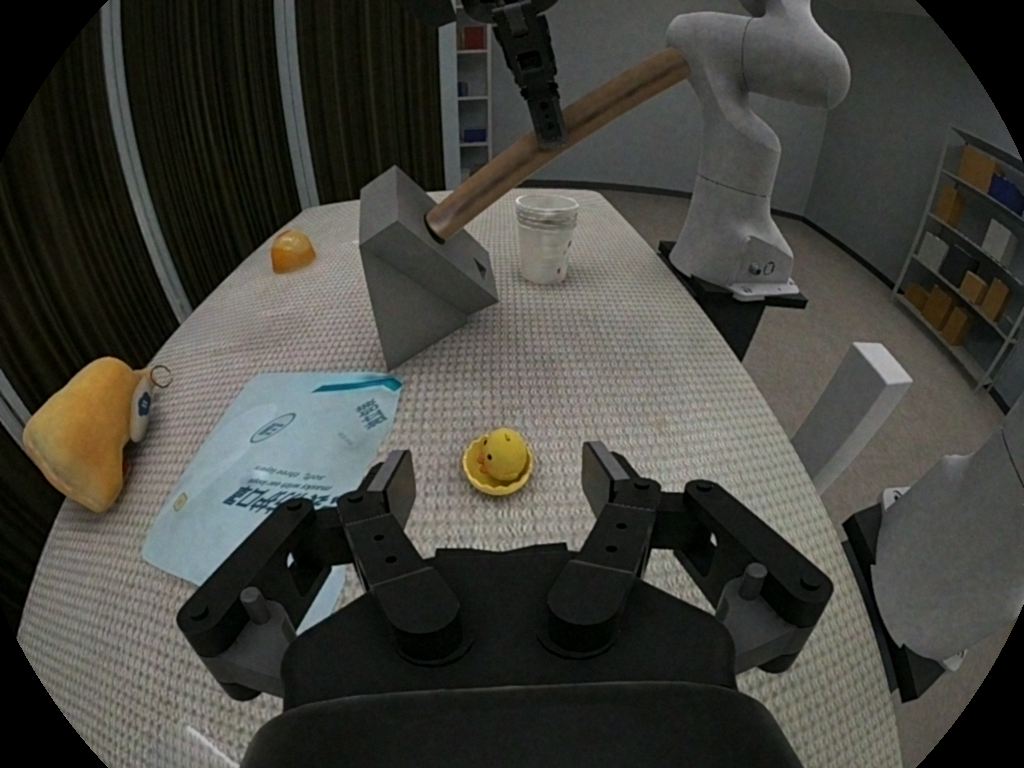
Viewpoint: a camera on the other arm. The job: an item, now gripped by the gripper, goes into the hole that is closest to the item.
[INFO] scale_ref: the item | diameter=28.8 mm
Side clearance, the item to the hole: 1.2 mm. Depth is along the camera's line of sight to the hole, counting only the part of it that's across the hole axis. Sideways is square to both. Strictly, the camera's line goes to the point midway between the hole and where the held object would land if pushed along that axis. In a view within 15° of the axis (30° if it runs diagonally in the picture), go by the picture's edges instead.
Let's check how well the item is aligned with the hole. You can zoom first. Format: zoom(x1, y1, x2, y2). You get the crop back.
zoom(390, 130, 560, 300)
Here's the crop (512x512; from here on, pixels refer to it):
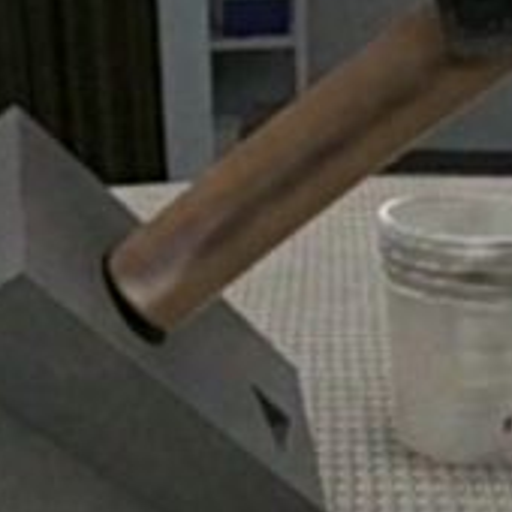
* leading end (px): (142, 293)
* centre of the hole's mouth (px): (134, 298)
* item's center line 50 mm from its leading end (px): (278, 180)
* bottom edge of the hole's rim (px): (161, 344)
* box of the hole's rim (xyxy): [101, 250, 166, 346]
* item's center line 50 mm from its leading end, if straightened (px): (297, 209)
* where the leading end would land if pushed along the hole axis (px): (134, 297)
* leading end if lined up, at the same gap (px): (143, 293)
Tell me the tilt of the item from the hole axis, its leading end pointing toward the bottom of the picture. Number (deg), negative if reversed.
11
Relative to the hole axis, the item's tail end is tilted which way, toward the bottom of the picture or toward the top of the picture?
up
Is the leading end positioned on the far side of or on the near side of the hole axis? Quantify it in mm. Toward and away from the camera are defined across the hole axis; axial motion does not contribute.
Unclear from this view: somewhere between 7.0 mm to the near side and 3.0 mm to the far side. A closer look or another angle would help.
